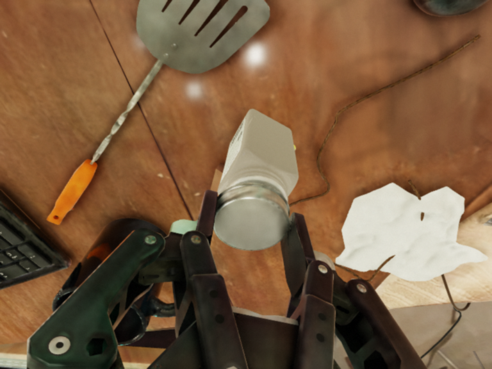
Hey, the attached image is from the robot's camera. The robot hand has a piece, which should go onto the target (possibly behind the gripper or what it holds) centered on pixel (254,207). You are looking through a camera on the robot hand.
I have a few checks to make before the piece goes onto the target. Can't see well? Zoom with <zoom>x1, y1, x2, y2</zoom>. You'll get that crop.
<zoom>180, 150, 300, 270</zoom>
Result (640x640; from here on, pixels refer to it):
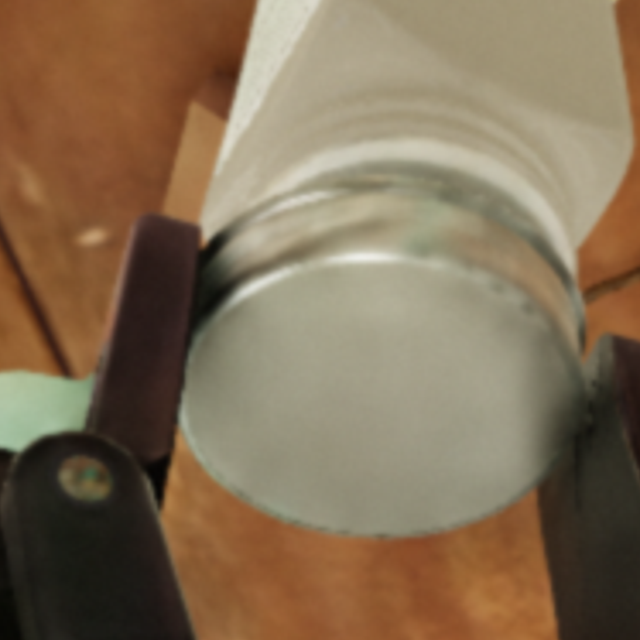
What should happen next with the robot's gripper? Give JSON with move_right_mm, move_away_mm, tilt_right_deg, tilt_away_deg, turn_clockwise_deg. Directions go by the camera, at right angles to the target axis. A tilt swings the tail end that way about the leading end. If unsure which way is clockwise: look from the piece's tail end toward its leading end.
{"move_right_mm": 1.9, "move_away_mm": 0.4, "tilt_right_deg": -3, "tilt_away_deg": -6, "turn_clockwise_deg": 0}
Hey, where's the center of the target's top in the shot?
(399, 306)
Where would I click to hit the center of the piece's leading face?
(379, 333)
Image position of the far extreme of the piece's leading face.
(364, 472)
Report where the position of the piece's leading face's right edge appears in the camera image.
(584, 347)
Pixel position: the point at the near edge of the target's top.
(415, 157)
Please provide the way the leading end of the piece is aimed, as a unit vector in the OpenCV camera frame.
[0.03, -0.62, 0.79]
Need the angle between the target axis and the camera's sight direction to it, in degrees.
36 deg
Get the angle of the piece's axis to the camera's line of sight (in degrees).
43 deg
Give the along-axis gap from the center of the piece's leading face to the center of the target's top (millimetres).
5.9 mm
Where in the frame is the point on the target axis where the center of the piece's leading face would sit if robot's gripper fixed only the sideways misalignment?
(396, 338)
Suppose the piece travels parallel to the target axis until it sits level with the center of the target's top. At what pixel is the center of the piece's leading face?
(382, 302)
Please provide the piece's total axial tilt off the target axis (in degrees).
7 deg
